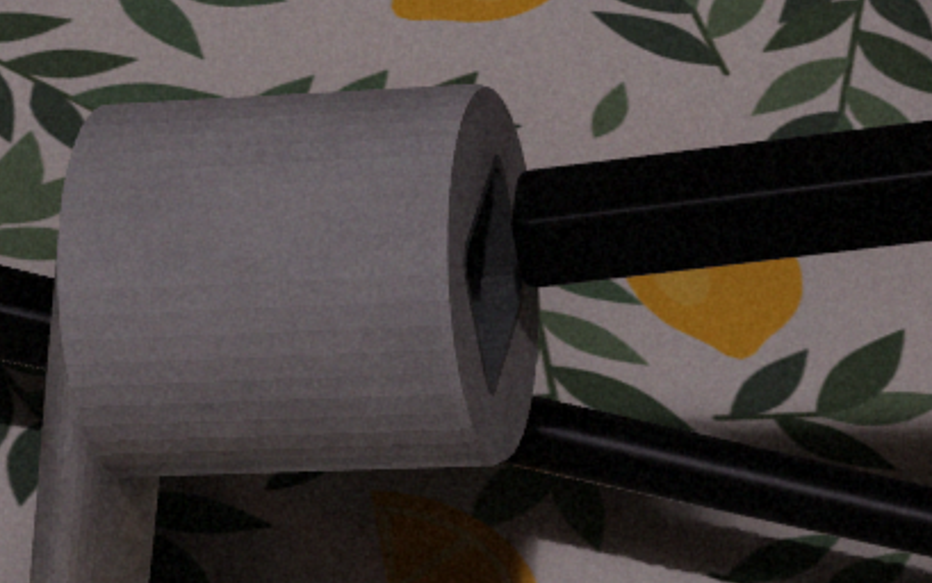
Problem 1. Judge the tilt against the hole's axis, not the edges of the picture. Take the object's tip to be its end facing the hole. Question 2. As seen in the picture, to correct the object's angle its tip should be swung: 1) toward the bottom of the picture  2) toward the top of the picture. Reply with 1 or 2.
2
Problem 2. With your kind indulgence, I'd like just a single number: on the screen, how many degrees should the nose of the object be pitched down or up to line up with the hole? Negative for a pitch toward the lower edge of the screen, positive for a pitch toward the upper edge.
+4°
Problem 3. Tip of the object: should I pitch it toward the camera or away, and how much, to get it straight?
Away, 6°
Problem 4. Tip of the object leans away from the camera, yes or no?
No
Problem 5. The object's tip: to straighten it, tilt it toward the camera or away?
Away, by 6°.
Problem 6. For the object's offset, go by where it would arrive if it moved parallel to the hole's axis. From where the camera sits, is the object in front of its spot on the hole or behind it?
behind
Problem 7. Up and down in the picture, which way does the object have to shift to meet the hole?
Down
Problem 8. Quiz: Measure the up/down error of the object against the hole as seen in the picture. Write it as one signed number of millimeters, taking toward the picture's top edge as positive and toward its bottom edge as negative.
+2.6 mm
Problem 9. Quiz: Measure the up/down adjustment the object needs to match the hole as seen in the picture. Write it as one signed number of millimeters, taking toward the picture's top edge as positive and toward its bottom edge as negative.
-2.6 mm
